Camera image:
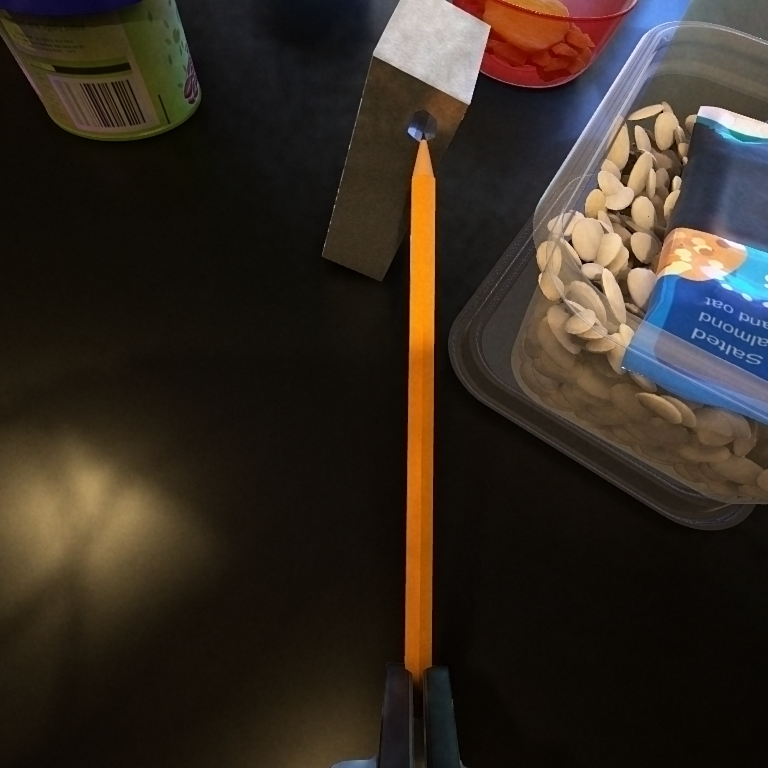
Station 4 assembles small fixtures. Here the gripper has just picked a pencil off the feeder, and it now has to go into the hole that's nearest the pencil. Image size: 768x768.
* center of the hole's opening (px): (422, 126)
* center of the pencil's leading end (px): (423, 132)
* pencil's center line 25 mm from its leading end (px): (422, 210)
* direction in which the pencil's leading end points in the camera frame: [0.02, -0.99, 0.10]
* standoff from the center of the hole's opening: 2.8 mm
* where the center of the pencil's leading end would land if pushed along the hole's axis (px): (425, 127)
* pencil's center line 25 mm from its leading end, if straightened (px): (405, 185)
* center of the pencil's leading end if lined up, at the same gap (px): (420, 131)
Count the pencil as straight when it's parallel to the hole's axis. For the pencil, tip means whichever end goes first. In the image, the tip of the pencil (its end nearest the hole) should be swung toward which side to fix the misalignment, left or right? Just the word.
right
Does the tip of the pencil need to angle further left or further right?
Further right
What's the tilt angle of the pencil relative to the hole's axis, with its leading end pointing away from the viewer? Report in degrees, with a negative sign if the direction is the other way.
-18
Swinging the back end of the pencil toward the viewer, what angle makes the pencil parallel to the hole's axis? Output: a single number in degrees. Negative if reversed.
18
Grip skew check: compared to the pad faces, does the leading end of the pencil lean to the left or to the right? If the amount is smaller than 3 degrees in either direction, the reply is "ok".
ok
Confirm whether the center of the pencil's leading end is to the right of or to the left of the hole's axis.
right
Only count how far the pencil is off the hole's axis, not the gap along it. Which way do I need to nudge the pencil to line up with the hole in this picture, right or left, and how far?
Left, 1.1 mm
